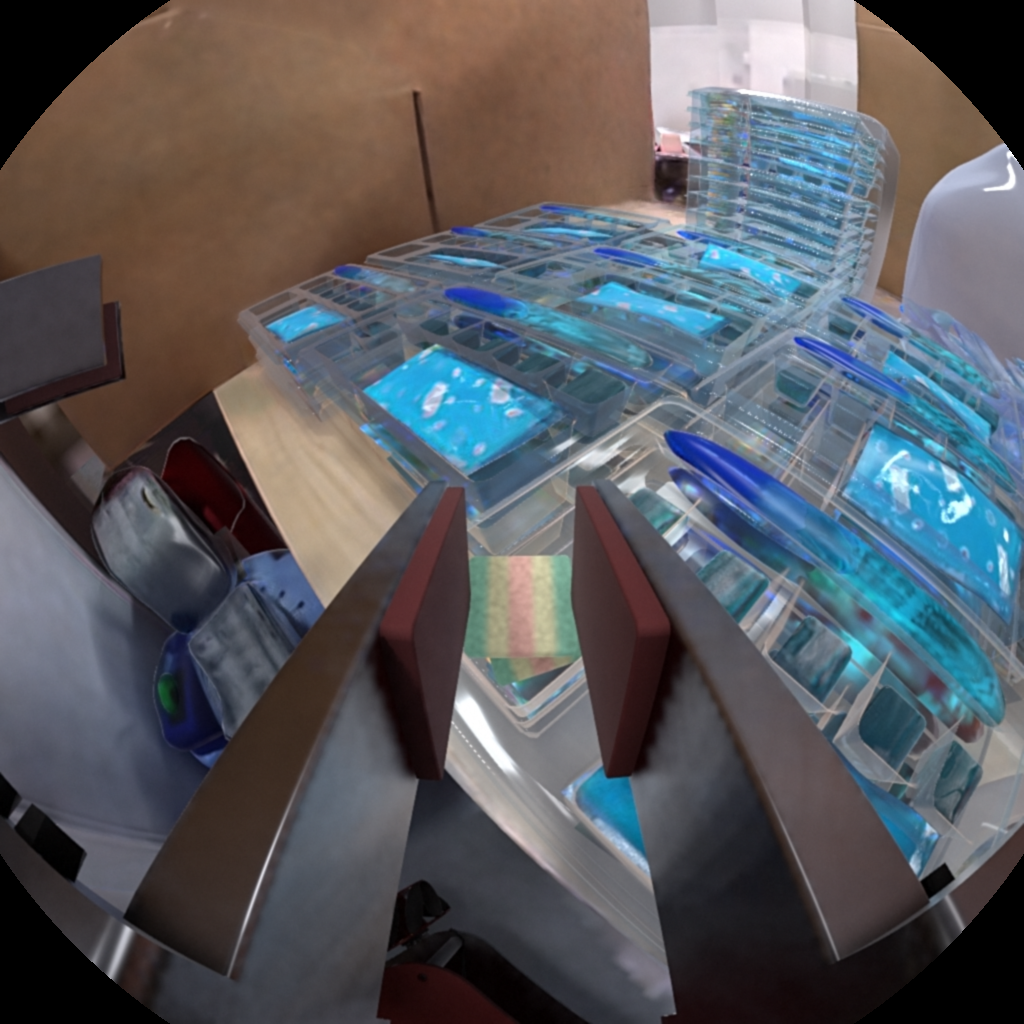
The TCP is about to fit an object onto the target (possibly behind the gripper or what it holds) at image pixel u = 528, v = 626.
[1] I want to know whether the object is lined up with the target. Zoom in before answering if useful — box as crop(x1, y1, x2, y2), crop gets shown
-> crop(430, 520, 640, 730)
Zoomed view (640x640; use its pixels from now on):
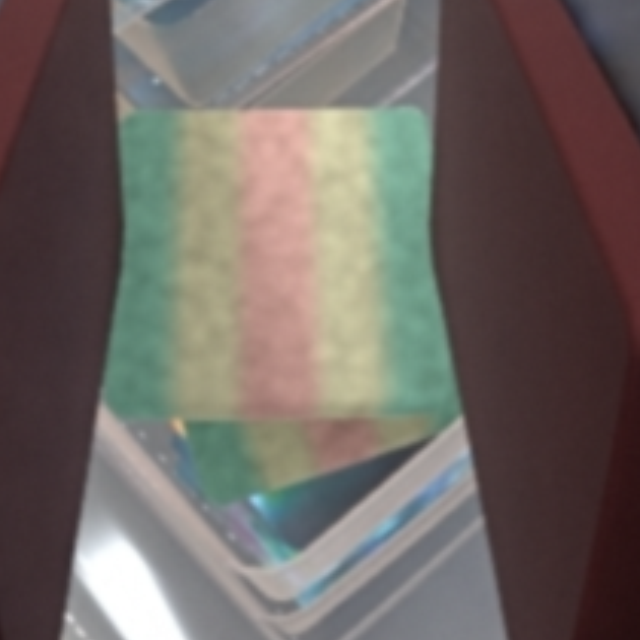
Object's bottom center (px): (276, 267)
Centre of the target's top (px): (299, 324)
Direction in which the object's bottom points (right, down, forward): [0.01, 0.66, 0.75]
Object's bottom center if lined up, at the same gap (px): (287, 243)

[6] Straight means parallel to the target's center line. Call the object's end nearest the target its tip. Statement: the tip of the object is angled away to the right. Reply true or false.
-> false

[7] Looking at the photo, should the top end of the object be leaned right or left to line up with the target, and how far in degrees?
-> Left, 5°

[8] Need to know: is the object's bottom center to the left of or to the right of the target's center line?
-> Left

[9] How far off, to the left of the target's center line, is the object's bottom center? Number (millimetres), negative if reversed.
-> 1

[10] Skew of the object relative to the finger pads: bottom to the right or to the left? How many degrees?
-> 0°

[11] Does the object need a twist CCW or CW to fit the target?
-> It needs a 17° twist CCW.

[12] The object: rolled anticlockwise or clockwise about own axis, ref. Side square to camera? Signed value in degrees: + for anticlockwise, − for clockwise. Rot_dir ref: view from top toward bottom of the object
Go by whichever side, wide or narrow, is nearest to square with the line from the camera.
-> 2

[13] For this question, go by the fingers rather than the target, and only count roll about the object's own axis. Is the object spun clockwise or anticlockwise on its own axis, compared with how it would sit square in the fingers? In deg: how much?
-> 0°

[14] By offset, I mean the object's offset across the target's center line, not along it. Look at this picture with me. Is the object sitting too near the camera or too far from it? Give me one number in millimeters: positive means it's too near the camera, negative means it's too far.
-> +2 mm

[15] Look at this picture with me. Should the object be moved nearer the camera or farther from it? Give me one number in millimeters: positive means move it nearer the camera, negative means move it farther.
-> -2 mm
